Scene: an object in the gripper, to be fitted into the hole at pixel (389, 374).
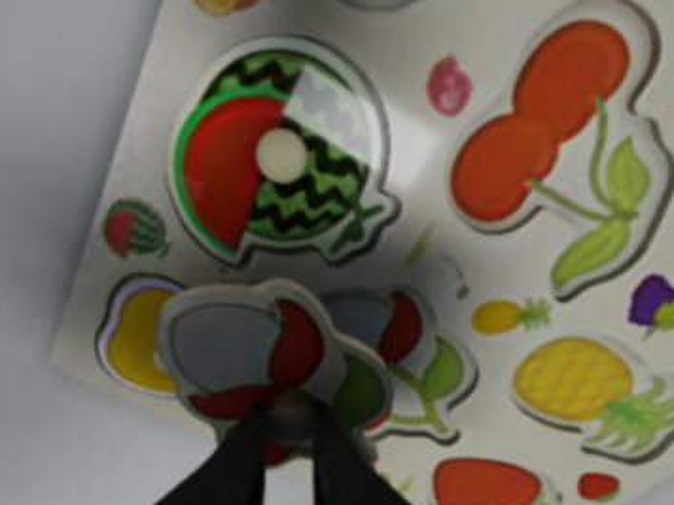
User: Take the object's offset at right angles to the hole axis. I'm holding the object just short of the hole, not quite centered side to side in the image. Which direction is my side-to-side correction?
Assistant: Rightward.
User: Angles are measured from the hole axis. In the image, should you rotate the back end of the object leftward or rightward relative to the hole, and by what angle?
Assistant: Leftward, 4.3°
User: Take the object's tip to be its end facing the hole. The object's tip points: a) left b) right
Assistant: a
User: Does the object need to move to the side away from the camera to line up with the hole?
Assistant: Yes
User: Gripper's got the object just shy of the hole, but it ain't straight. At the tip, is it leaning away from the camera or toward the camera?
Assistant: Toward
